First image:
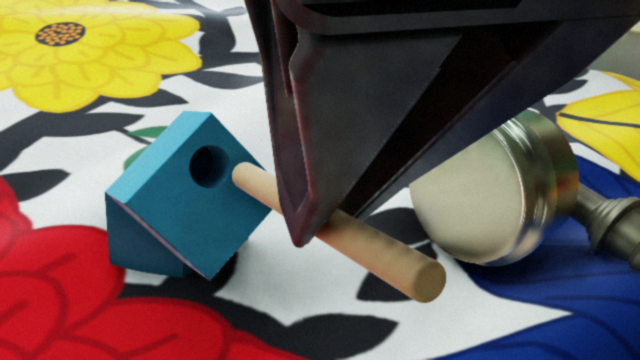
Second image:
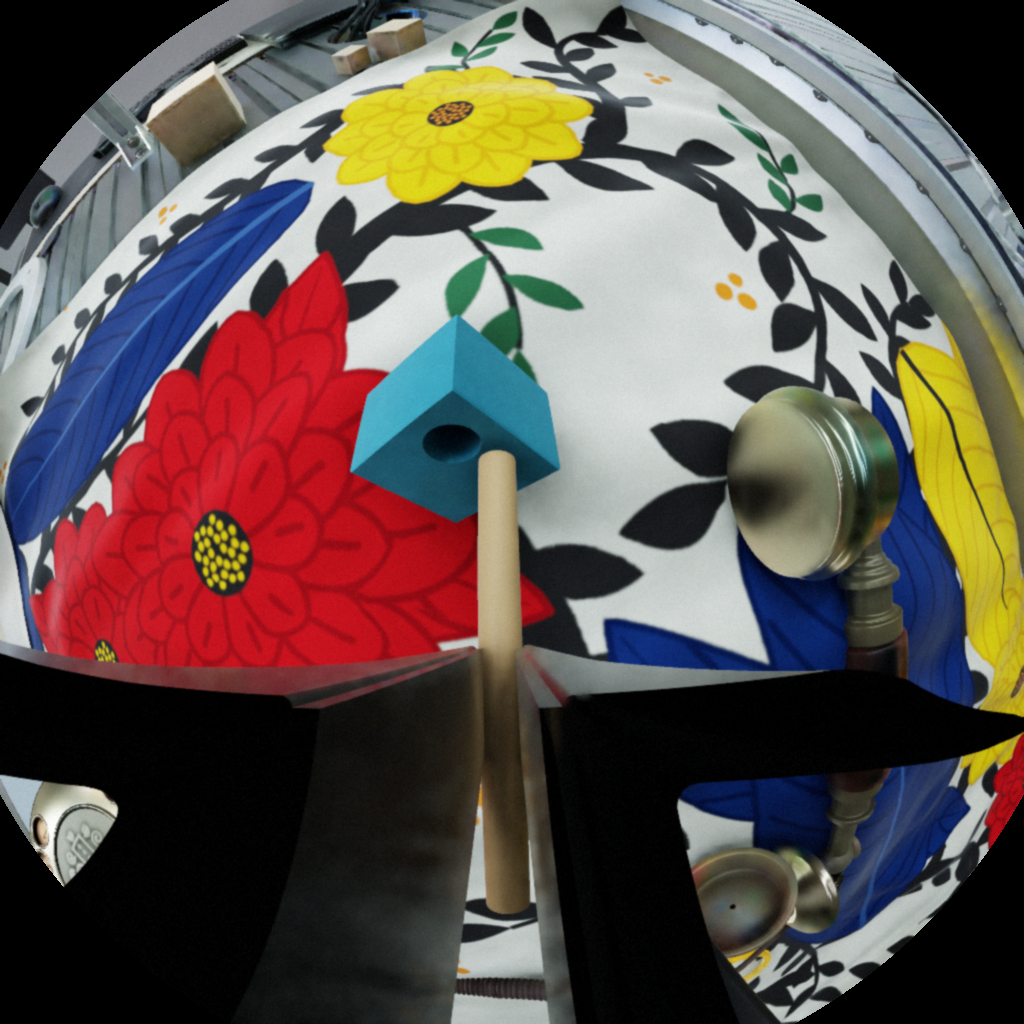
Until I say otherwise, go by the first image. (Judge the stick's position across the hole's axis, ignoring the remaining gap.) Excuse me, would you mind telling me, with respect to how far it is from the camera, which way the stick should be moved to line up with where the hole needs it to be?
Nearer the camera
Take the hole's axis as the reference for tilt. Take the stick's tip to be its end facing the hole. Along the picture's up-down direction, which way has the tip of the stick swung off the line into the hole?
Upward
